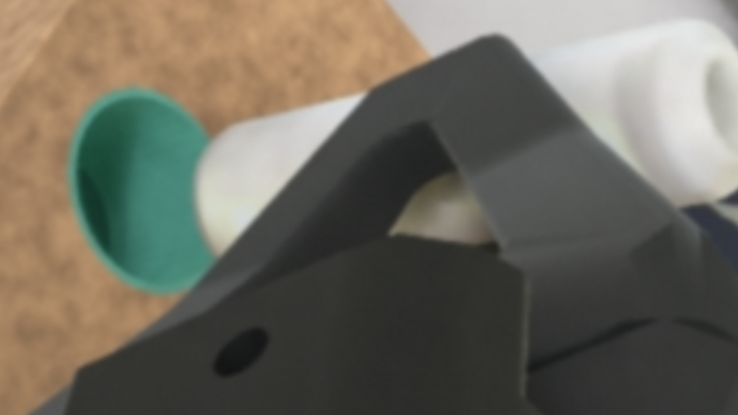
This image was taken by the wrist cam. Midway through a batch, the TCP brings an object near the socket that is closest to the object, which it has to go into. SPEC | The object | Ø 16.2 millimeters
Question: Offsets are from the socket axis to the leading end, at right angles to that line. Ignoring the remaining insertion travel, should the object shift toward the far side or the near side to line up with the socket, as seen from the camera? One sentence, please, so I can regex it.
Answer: It should shift toward the near side.

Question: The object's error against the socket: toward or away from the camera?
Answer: Away

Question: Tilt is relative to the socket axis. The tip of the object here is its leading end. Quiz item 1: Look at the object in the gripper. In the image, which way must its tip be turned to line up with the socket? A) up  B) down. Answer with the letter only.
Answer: B

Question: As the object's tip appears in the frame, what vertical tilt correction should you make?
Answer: Tip tilted down

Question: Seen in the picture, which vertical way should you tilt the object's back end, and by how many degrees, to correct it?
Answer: Up, 4°

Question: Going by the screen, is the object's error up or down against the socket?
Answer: The error is down on the screen.

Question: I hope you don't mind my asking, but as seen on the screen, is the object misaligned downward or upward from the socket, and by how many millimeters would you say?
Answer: Downward, 4.1 mm

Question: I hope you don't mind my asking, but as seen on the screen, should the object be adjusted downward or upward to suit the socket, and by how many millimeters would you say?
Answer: Upward, 4.1 mm
